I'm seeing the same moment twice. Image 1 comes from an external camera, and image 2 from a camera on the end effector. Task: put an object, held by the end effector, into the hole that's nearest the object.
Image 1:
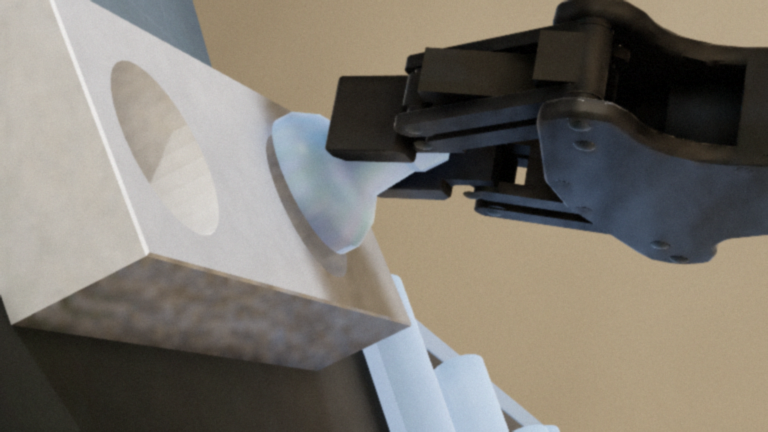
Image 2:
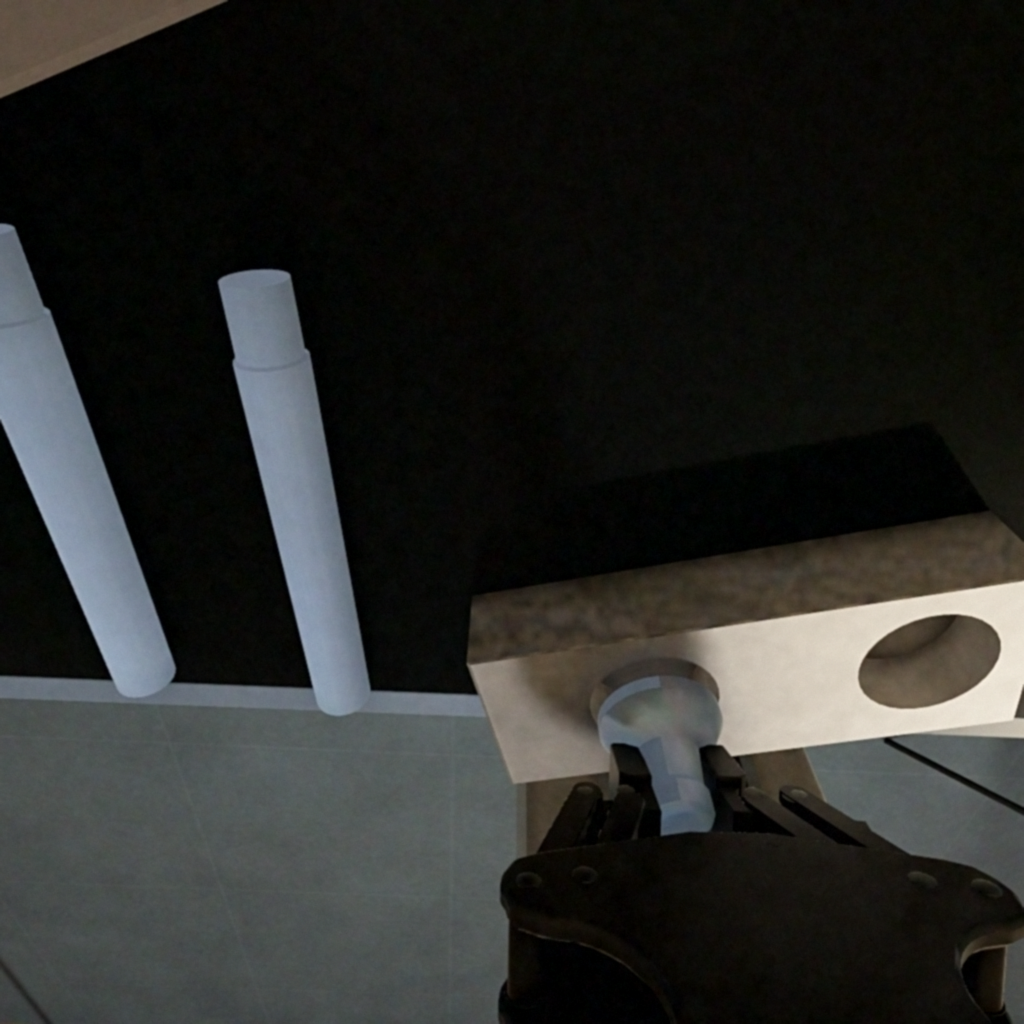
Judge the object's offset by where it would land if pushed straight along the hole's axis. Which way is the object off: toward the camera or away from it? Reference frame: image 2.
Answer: Away from the camera, 3.8 mm.
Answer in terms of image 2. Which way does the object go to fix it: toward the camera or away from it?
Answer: Toward the camera, 3.8 mm.
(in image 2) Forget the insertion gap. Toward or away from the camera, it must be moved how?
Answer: Toward the camera
